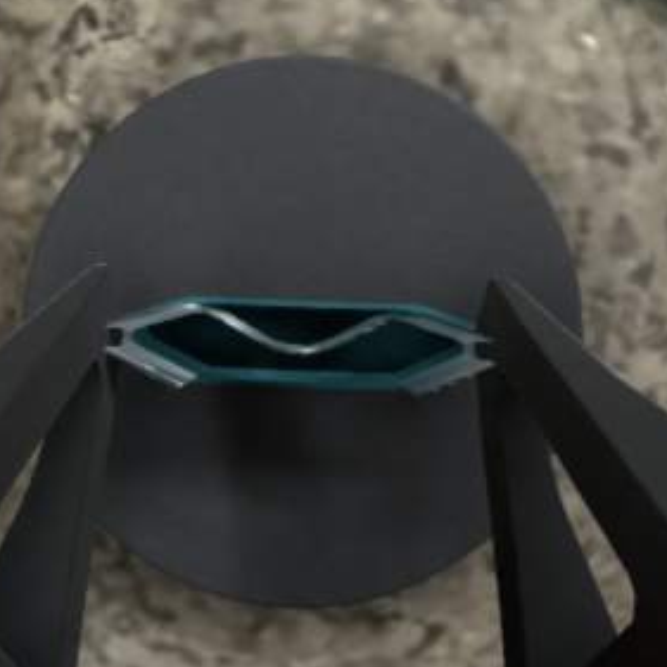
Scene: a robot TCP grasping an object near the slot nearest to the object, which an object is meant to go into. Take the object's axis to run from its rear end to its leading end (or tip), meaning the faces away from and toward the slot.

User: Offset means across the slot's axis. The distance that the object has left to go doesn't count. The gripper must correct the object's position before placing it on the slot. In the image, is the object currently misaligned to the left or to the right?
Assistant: To the left
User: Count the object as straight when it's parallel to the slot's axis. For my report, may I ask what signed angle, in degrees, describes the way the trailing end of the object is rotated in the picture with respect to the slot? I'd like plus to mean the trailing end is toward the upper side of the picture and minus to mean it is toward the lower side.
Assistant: +6°
